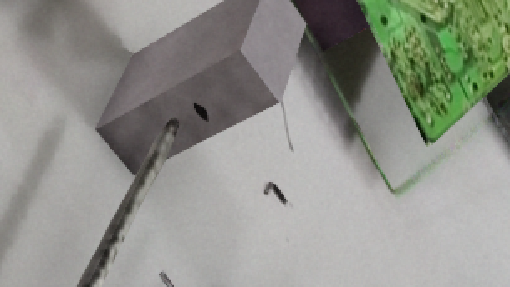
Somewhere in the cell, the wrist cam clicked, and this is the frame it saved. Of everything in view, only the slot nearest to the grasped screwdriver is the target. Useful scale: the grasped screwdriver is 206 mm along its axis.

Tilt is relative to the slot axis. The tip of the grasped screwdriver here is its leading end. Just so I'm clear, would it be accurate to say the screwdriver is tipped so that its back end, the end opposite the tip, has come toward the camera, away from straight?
No
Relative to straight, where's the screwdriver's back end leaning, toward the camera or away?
It's leaning away from the camera.
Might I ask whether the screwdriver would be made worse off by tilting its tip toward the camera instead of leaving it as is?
Yes
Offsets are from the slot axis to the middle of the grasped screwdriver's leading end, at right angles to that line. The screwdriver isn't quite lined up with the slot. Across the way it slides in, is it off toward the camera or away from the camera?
away
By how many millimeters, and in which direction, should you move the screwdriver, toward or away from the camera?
1.9 mm toward the camera
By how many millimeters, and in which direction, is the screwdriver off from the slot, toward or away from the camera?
1.9 mm away from the camera
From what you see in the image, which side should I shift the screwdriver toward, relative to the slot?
The right
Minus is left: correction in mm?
5.5 mm
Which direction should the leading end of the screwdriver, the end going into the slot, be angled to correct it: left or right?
left
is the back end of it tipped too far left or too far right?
left
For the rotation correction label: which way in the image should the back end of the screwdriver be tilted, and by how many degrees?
Right, 3°
